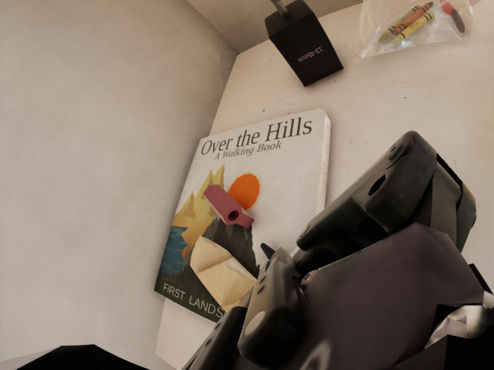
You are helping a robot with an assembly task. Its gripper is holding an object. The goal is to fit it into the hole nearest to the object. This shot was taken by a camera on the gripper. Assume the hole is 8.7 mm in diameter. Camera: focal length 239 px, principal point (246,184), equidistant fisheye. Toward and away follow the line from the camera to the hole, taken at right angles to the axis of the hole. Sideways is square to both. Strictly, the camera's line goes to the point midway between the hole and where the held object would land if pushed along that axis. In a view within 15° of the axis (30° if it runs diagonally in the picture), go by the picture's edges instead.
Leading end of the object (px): (262,244)
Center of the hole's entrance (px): (233,215)
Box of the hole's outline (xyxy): [228, 210, 239, 221]
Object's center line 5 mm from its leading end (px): (266,249)
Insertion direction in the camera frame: [-0.53, -0.44, 0.73]
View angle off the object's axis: 60°
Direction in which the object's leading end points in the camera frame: [-0.56, -0.49, 0.67]
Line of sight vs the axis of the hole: 46°
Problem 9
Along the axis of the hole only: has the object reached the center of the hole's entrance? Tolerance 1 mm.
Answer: No
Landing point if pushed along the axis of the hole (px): (239,220)
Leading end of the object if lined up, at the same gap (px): (256,240)
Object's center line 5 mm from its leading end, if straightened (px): (266,249)
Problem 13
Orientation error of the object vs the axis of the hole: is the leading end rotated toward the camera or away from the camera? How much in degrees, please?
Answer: Unclear from this view: probably between 26° toward and 4° away. I'd look again from closer, or from another side.
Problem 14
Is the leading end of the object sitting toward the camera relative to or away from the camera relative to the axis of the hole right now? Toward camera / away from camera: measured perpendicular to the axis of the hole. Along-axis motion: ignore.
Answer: Away
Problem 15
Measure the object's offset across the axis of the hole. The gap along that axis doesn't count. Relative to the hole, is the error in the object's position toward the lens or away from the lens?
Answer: Away from the lens
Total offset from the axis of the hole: 8 mm
